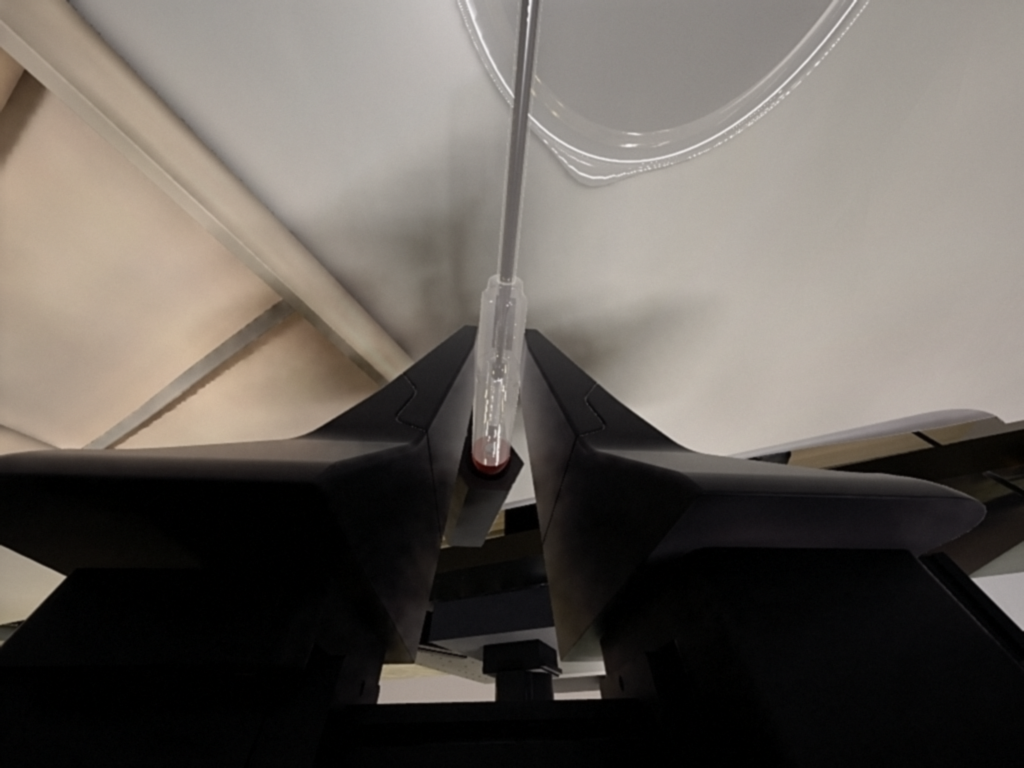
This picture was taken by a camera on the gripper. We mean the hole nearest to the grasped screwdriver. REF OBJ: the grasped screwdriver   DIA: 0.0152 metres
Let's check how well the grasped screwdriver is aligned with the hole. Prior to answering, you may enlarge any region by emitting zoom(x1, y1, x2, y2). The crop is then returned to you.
zoom(400, 350, 590, 540)
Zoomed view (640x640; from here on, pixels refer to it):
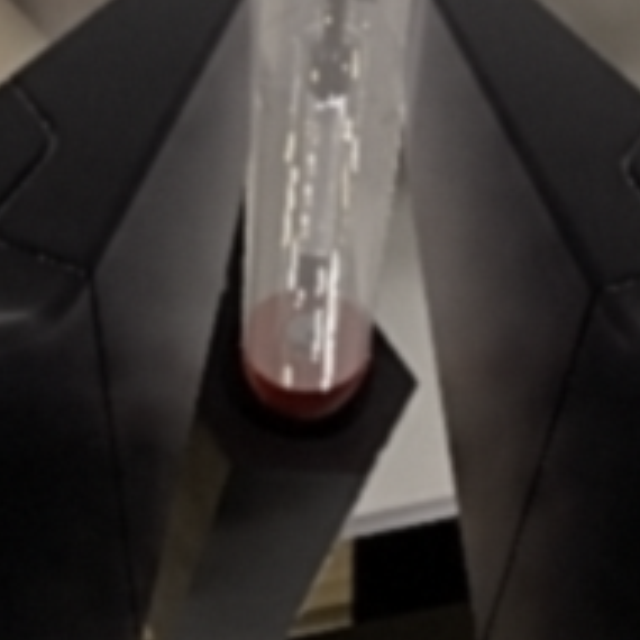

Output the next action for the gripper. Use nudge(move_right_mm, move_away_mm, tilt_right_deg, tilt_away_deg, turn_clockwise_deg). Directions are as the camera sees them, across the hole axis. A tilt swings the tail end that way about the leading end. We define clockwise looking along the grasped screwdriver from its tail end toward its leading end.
nudge(-1.2, 3.2, 10, 3, 0)

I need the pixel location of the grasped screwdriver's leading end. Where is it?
(303, 380)

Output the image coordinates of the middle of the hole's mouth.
(297, 369)

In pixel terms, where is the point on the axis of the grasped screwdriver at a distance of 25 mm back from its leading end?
(315, 242)

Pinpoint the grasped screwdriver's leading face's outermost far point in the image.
(317, 341)

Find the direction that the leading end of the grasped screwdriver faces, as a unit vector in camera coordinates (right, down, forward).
[-0.10, 0.76, 0.65]

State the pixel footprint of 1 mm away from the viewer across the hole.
6.5

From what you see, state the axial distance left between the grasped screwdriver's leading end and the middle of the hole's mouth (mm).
2.7

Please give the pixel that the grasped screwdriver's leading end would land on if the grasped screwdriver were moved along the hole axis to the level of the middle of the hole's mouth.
(298, 392)
